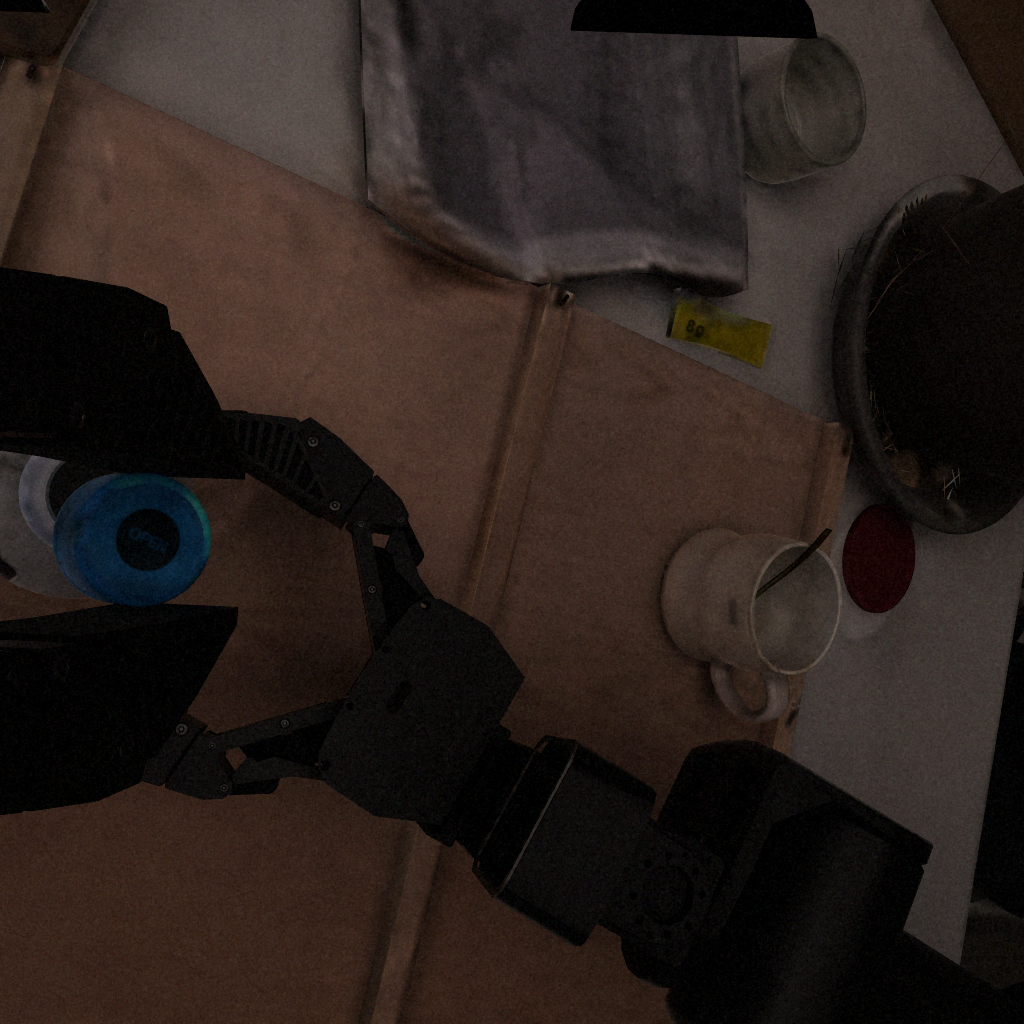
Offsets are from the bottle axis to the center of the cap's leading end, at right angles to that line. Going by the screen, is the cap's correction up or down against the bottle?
The correction is up on the screen.
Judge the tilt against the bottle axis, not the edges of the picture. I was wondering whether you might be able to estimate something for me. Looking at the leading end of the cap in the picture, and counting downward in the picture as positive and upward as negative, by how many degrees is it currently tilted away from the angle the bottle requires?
+2°
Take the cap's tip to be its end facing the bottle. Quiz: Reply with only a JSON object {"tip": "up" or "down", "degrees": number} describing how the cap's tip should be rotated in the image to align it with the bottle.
{"tip": "up", "degrees": 2}
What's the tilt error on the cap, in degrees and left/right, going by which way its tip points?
11° left
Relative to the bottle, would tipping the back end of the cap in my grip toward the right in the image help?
No
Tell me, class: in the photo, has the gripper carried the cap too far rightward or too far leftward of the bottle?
It has carried it too far rightward.
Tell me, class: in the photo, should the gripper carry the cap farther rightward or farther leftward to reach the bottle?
It should carry it farther leftward.
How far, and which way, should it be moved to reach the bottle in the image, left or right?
4.0 mm left
